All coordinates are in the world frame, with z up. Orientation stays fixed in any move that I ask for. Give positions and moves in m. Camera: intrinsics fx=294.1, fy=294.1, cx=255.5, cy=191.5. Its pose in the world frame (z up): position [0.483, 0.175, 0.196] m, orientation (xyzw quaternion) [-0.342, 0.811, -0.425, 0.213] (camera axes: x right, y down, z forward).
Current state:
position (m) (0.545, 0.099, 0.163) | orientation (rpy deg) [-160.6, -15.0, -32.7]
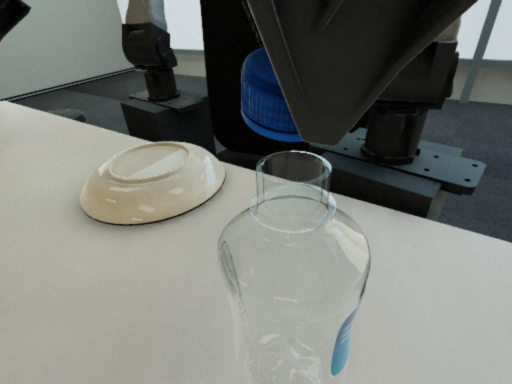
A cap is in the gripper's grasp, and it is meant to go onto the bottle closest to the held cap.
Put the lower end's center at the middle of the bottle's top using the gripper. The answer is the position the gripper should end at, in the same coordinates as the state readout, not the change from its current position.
(0.540, 0.102, 0.145)

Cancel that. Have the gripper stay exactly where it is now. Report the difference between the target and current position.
(0.000, 0.000, 0.000)

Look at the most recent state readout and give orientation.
[-160.6, -15.0, -32.7]
